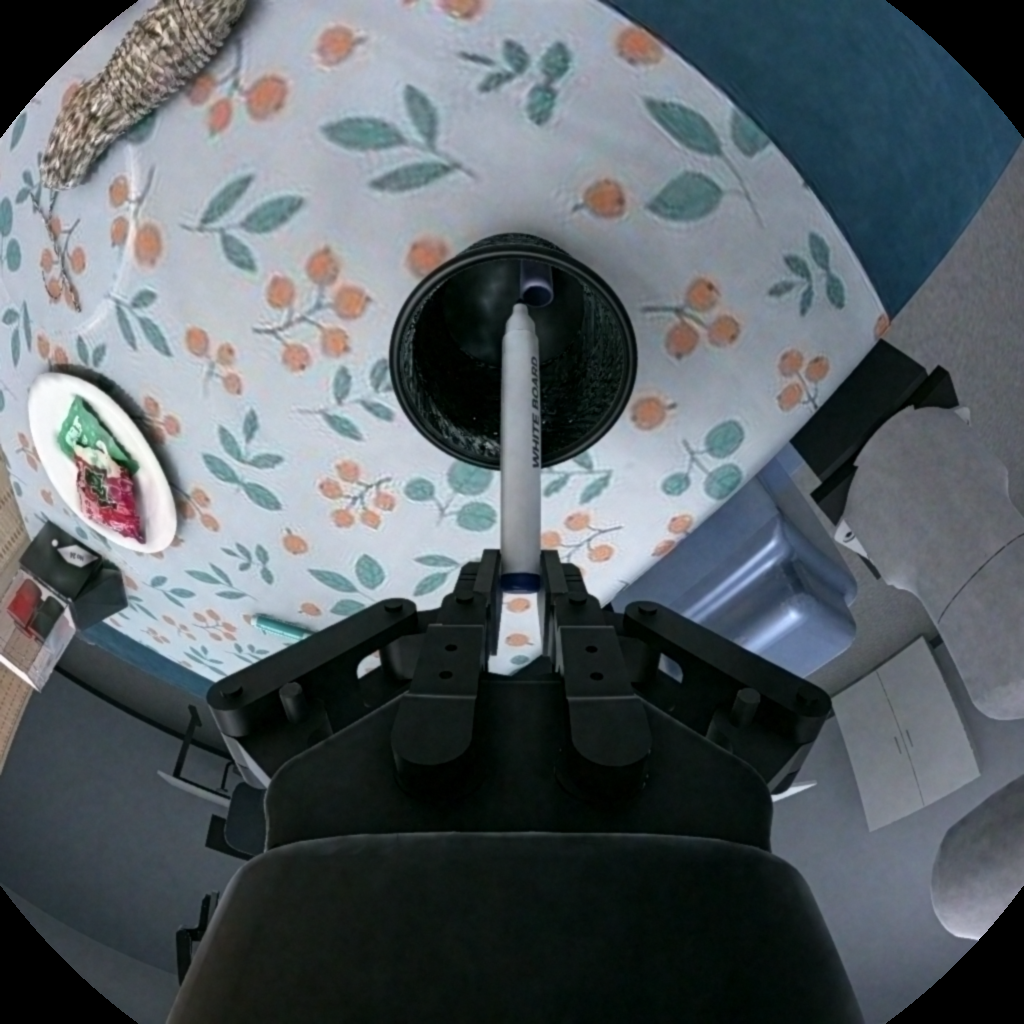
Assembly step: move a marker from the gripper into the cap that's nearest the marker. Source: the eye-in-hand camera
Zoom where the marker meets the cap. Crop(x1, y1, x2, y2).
crop(480, 260, 600, 380)
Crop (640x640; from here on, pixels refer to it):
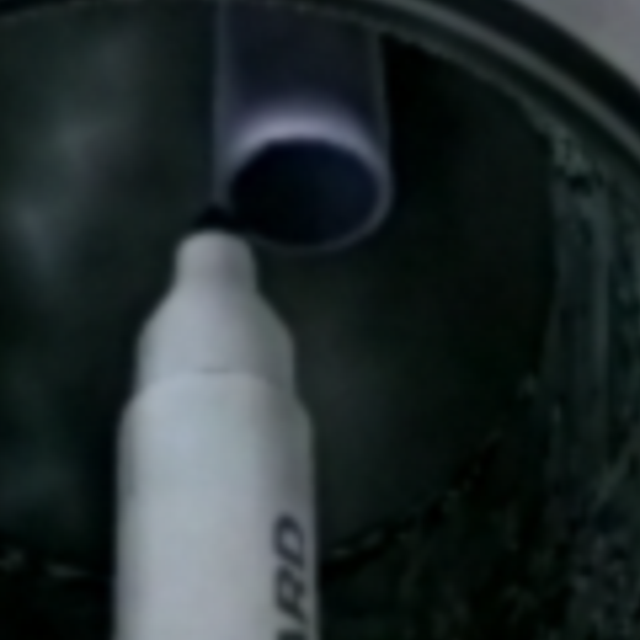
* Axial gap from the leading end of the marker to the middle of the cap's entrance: 6.0 mm
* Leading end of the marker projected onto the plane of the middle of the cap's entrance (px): (214, 164)
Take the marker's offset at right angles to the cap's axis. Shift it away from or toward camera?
Away
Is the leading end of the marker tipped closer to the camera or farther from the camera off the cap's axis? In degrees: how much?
Farther, 1 deg
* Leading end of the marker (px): (214, 210)
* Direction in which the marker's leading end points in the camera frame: [0.01, -0.95, 0.31]
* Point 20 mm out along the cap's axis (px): (308, 356)
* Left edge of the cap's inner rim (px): (227, 196)
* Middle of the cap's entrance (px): (303, 195)
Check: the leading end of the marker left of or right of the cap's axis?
Left
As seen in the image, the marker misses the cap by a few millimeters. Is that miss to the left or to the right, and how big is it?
To the left, 8.0 mm
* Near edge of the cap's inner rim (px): (303, 143)
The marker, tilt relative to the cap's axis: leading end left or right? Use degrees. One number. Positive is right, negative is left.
0
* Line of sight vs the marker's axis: 44 deg
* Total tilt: 1 deg
